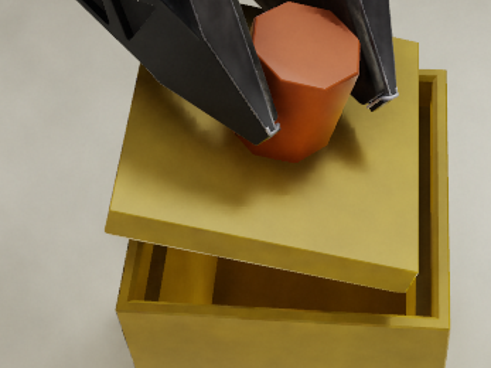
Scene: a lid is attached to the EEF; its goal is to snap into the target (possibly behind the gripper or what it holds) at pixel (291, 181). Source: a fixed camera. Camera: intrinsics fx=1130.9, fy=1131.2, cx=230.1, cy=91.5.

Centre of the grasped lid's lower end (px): (267, 147)
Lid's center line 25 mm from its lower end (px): (305, 48)
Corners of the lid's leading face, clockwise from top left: (151, 16), (403, 71), (400, 297), (104, 238)
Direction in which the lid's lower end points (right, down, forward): [-0.20, 0.61, 0.76]
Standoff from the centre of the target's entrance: 10.3 mm
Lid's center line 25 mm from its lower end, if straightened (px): (256, 44)
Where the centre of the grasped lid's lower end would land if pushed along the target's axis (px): (270, 184)
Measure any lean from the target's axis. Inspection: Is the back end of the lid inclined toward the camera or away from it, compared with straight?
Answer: The back end is inclined 2° toward the camera.
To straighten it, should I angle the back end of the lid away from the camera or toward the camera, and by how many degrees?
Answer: Away from the camera, 2 degrees
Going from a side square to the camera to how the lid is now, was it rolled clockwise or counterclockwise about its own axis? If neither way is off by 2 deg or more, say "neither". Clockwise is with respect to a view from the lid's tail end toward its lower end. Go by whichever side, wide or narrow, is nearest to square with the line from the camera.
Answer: Counterclockwise
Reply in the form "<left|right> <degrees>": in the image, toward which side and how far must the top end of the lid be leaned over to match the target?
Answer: left 16
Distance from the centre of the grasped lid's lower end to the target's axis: 3.5 mm
